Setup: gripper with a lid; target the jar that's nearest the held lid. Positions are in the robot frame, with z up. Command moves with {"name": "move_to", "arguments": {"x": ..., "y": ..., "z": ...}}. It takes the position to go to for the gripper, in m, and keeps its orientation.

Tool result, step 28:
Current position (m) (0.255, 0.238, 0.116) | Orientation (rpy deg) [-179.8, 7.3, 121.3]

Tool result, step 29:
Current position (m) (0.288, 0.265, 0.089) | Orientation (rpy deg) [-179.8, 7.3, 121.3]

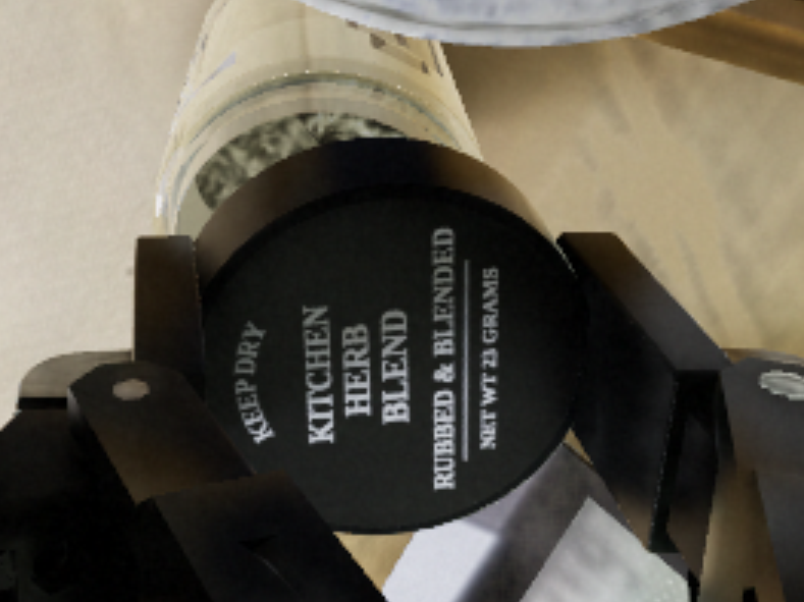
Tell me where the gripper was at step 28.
(0.255, 0.238, 0.116)
